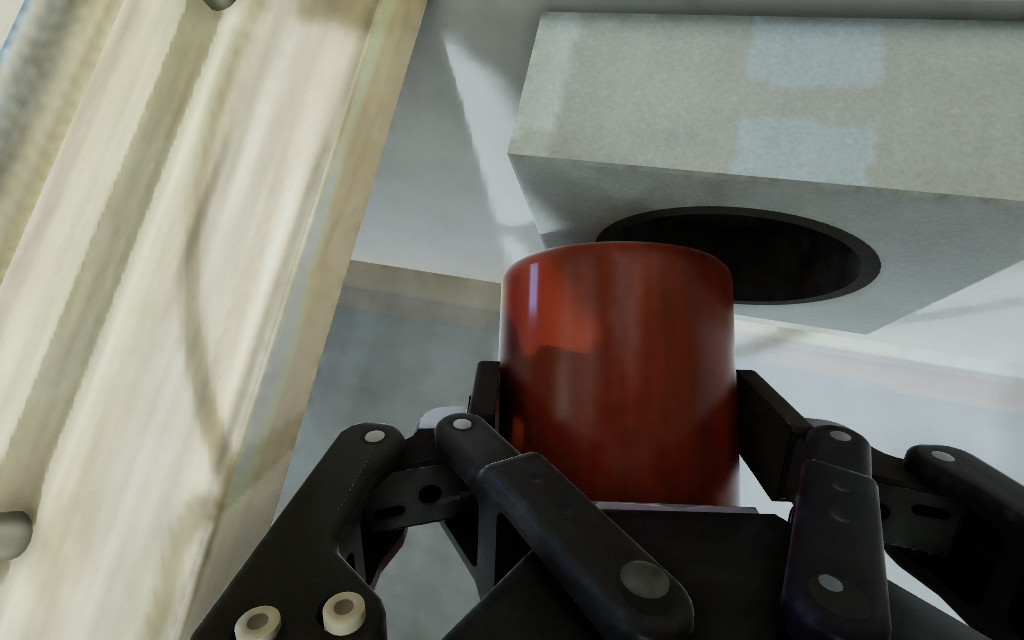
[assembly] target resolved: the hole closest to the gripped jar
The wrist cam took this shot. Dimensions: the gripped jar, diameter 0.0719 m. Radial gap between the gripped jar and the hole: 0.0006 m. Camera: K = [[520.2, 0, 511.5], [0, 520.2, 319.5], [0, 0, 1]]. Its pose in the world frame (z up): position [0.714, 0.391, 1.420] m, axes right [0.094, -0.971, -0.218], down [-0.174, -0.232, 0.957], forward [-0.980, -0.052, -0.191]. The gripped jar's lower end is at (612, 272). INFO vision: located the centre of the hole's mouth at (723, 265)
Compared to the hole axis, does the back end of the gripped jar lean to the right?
yes
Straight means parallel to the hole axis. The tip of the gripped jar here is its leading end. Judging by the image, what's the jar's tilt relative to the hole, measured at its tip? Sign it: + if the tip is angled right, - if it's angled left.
-9.9°
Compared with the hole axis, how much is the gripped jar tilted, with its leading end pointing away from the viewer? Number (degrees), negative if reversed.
-3.8
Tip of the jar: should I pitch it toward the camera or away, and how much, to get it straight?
Away, 3.8°
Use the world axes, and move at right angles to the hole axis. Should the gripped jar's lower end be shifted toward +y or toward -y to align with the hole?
-y
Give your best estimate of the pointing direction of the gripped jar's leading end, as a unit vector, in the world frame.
[0.01, 0.18, -0.98]
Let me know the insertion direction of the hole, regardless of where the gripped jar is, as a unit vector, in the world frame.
[0.00, 0.00, -1.00]
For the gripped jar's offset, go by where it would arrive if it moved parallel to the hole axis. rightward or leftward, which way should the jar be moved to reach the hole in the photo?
rightward
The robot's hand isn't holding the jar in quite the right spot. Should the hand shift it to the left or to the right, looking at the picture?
It should shift it to the right.
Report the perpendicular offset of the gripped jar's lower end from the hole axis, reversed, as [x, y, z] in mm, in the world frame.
[8.6, -32.4, 0.0]
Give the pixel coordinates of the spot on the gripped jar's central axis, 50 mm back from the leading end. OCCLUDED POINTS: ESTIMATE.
(611, 428)
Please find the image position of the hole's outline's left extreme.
(607, 250)
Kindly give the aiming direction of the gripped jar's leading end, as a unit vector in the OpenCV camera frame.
[0.04, -0.98, 0.17]
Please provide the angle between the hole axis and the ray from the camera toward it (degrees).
69.5°
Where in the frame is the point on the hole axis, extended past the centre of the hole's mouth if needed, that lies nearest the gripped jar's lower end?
(719, 289)
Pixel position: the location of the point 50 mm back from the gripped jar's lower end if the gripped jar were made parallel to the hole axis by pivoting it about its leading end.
(582, 424)
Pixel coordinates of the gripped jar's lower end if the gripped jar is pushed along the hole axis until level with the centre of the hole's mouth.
(616, 249)
